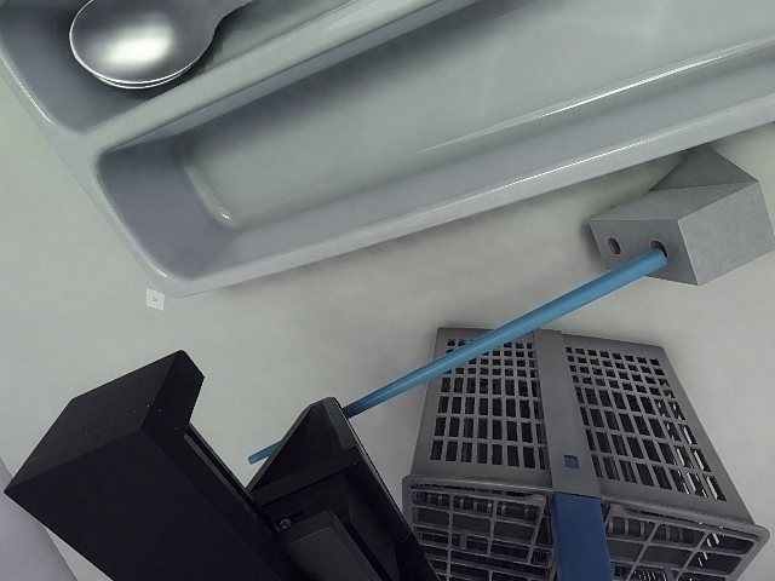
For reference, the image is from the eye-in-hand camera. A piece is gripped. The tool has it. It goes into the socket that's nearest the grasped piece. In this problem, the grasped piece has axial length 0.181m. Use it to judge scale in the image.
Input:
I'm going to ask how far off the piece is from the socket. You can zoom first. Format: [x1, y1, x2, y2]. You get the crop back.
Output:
[590, 180, 720, 310]
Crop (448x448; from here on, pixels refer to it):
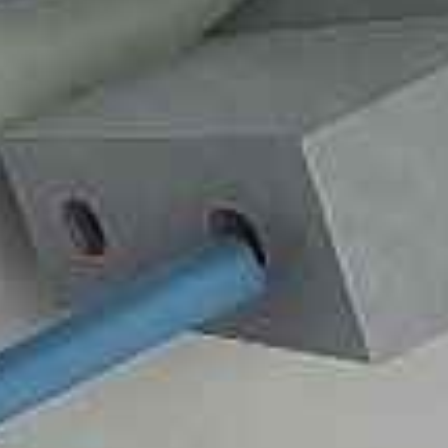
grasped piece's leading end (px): (243, 264)
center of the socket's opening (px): (234, 241)
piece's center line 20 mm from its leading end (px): (92, 340)
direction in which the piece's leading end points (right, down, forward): [0.90, -0.44, 0.03]
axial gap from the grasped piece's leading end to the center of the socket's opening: 4.6 mm
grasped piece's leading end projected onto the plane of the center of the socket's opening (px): (278, 247)

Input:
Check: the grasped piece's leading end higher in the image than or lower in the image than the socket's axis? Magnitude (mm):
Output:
2.8 mm lower

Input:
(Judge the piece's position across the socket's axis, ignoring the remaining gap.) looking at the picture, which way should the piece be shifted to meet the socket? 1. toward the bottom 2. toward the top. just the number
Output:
2

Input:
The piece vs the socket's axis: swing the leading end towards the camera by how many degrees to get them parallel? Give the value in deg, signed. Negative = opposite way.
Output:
0

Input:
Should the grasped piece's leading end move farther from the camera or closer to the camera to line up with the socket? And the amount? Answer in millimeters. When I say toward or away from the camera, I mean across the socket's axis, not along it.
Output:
6.6 mm farther

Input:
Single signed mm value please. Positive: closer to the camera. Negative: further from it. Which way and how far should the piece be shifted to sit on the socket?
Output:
-6.6
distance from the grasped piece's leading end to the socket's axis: 7.1 mm
